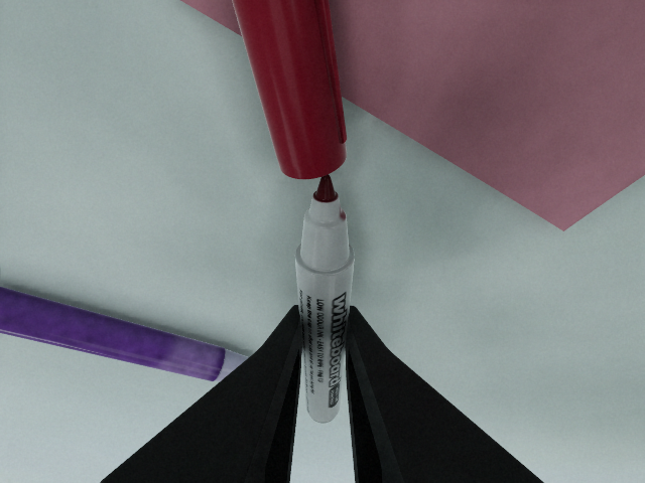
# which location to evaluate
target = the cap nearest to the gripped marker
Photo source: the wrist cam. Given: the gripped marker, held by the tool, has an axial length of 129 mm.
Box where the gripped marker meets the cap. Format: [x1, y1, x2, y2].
[280, 120, 450, 290]
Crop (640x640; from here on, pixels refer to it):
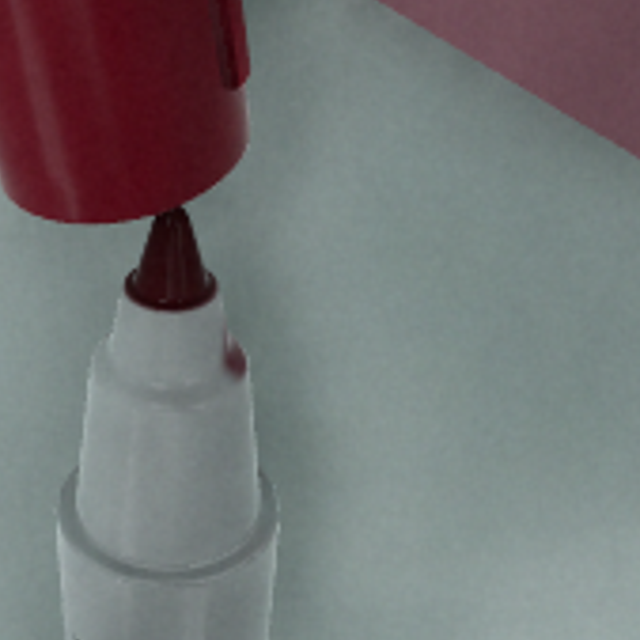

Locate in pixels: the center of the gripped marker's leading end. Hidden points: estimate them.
(172,198)

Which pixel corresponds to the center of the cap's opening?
(124,150)

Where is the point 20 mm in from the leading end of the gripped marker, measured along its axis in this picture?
(168,451)

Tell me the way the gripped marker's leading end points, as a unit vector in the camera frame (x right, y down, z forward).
[0.01, -0.75, -0.66]

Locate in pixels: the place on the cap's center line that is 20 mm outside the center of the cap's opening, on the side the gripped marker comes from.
(177,391)

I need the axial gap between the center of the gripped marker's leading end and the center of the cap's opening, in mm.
1.9

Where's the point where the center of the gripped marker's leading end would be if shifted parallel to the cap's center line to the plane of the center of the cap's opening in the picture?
(166,171)

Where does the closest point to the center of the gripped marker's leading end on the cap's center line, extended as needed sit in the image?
(129,176)

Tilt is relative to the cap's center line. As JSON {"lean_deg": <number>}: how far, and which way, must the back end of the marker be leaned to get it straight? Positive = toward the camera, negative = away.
{"lean_deg": -2.7}

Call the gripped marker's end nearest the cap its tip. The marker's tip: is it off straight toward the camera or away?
Away, by 2.7°.

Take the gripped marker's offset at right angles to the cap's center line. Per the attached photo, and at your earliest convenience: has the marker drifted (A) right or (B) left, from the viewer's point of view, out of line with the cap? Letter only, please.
A

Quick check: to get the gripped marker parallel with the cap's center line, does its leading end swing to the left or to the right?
Left

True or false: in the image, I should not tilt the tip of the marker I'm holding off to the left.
False

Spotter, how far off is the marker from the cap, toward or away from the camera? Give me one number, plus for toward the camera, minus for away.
+3.3 mm

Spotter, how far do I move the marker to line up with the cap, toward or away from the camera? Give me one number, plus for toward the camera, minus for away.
-3.3 mm
